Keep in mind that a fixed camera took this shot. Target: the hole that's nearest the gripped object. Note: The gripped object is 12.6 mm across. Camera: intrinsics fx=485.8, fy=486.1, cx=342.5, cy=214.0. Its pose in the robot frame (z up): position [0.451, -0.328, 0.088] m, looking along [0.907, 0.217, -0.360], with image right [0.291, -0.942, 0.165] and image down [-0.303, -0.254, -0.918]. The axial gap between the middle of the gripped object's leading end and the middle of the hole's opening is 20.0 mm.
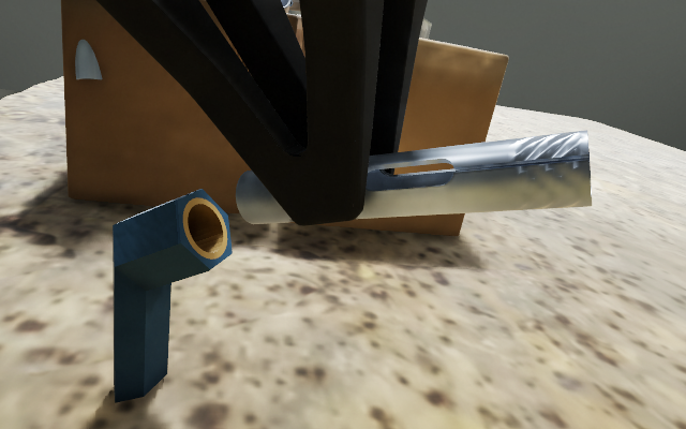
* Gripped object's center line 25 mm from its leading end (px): (349, 188)
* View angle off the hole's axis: 52°
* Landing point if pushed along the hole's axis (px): (188, 221)
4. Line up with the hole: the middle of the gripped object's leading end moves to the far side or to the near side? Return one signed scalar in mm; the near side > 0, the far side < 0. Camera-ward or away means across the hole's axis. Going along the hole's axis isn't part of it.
-6
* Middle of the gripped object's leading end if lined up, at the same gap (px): (269, 205)
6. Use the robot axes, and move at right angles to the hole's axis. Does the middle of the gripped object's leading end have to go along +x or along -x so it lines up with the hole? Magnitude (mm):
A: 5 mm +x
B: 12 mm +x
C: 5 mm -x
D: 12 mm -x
A
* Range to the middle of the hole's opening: 13.0 cm
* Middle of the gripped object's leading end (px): (253, 197)
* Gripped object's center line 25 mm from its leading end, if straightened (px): (349, 161)
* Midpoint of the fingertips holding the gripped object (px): (346, 208)
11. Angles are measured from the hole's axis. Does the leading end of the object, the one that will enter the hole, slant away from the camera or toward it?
away
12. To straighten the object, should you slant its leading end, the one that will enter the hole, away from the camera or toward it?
toward
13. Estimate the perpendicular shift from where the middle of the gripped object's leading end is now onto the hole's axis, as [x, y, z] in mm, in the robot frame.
[5.3, -2.0, -3.1]
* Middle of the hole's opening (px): (206, 228)
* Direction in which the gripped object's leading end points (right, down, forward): [-0.88, 0.05, 0.47]
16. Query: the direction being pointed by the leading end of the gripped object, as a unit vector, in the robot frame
[0.15, 0.92, -0.36]
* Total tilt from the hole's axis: 15°
